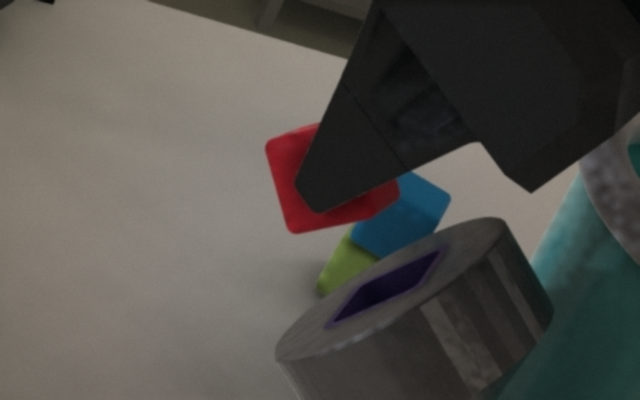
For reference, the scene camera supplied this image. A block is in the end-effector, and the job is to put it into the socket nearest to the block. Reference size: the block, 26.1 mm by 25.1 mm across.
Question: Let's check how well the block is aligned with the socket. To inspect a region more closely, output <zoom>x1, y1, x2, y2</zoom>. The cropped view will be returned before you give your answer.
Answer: <zoom>260, 110, 490, 340</zoom>
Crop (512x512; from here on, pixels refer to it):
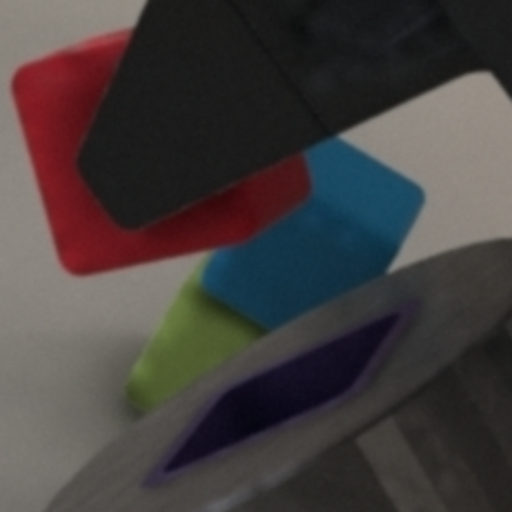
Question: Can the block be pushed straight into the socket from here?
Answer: Not yet. Swing the block's rear end 15 deg left, pivoting on its leading end. Then push it straight in.
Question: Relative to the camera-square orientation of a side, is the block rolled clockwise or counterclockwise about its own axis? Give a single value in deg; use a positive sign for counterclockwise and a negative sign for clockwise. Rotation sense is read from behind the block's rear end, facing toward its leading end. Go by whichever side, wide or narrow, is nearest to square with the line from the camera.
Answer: -24
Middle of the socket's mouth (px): [283, 391]
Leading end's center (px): [192, 241]
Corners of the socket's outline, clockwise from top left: [226, 389], [406, 307], [346, 393], [156, 478]
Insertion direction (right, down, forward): [0.51, 0.85, 0.13]
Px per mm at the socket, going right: 8.2
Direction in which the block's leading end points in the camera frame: [0.27, 0.96, 0.11]
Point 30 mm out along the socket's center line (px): [159, 182]
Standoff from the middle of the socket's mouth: 21.6 mm
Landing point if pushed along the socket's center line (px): [282, 391]
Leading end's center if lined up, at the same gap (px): [193, 241]
